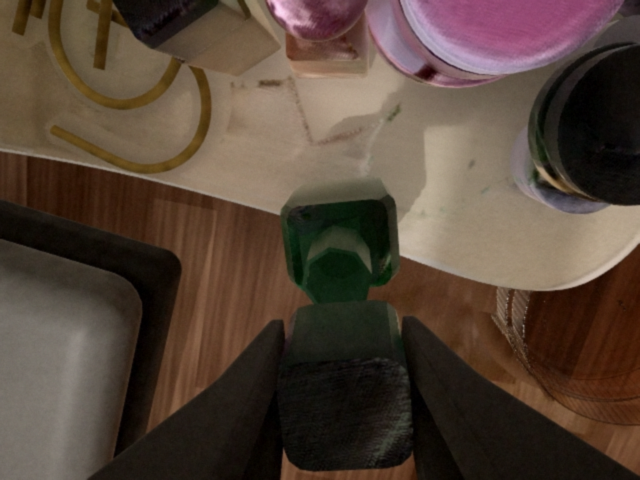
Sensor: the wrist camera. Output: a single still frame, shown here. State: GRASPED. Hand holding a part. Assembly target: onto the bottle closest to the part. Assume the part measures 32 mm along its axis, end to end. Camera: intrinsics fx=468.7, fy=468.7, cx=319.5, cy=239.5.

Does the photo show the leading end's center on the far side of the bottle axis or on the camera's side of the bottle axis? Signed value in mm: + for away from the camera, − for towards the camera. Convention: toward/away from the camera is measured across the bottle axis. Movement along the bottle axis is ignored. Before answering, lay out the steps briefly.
Leading end at [346, 351], bottle at [336, 281]
Gap along the axis ≈ 28.7 mm
Pushed straight on, it lands at [347, 308]
Its miss has a component of 26.9 px away from the camera
Scale that way ≈ 2.77 px/mm
Offset = 26.9 / 2.77 = 9.7 mm
Final answer: 9.7
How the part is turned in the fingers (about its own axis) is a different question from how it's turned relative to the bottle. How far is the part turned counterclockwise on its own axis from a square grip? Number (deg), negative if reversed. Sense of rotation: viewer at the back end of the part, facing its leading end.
3
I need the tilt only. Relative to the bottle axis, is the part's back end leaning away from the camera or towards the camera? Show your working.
If it were straight, the part would be seen about 29° from end-on
It's seen about 25° from end-on
Its back end leans 29 - 25 = 4° towards the camera, so its leading end points away from the camera
Final answer: towards
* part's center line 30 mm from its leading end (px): [345, 411]
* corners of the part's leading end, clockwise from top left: [287, 306], [397, 297], [403, 394], [298, 400]
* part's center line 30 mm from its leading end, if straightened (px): [344, 419]
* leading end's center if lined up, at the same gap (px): [332, 318]
